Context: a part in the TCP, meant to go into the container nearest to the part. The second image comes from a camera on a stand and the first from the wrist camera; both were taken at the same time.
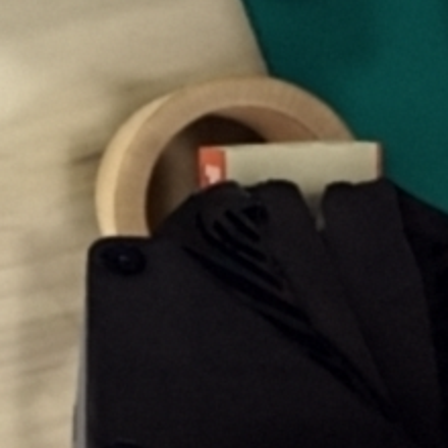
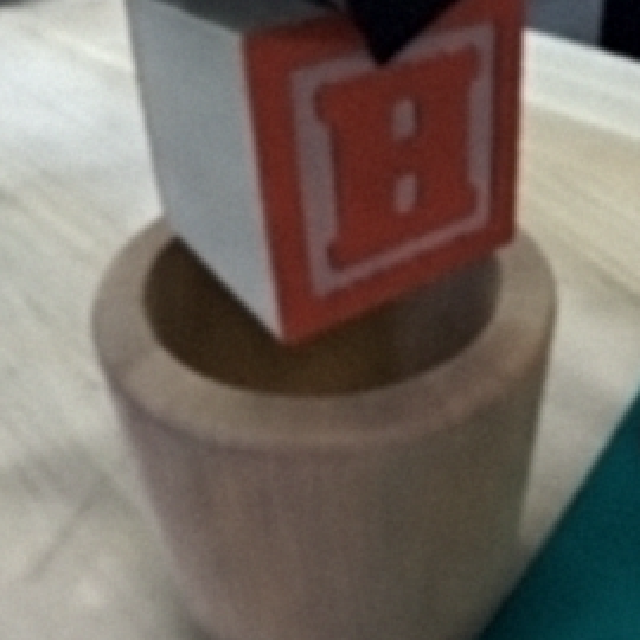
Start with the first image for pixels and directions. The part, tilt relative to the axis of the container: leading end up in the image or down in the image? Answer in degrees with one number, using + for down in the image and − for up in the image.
-1
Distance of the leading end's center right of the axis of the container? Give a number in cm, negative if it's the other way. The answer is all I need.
0.4
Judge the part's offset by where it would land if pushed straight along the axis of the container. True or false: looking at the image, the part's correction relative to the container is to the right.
False
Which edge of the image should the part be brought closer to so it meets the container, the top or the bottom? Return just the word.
top
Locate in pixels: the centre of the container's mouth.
(245, 206)
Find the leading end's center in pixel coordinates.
(272, 211)
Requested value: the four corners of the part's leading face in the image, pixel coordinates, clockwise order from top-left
(199, 147), (339, 140), (344, 274), (205, 282)
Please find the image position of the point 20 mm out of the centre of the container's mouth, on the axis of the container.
(265, 211)
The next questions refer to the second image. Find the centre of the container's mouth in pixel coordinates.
(321, 270)
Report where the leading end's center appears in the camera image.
(330, 230)
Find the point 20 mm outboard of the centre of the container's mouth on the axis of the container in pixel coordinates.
(312, 119)
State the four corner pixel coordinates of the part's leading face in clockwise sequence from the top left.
(164, 222), (360, 152), (515, 241), (286, 348)
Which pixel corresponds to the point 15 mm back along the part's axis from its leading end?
(319, 106)
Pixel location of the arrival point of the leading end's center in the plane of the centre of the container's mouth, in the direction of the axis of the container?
(333, 288)
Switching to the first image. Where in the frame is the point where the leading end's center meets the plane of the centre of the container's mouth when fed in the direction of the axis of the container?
(263, 209)
